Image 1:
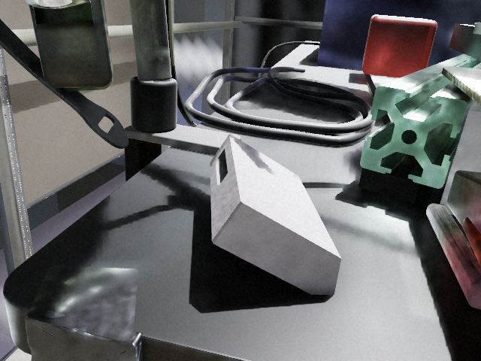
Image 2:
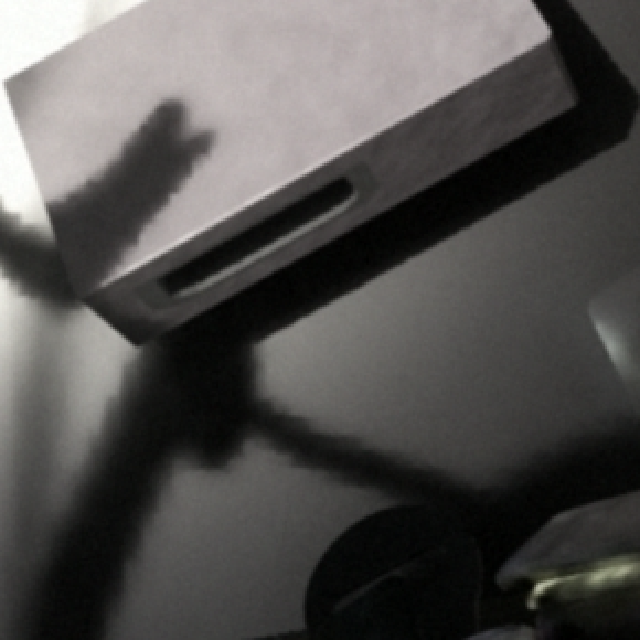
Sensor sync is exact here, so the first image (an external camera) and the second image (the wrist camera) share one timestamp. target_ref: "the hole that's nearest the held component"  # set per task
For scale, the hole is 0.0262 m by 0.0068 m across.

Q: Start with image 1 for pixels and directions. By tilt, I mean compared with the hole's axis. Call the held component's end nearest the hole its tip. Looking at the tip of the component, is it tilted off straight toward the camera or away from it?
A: Away
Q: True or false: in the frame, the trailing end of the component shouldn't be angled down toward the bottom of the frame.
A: False
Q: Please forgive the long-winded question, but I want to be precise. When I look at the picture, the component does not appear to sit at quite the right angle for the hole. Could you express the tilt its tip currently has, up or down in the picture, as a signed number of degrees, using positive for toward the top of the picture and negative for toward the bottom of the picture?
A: -14°
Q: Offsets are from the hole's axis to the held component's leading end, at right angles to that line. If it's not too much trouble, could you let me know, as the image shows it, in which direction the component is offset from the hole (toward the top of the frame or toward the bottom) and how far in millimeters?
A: Toward the bottom of the frame, 10 mm
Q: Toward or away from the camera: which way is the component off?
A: Away from the camera
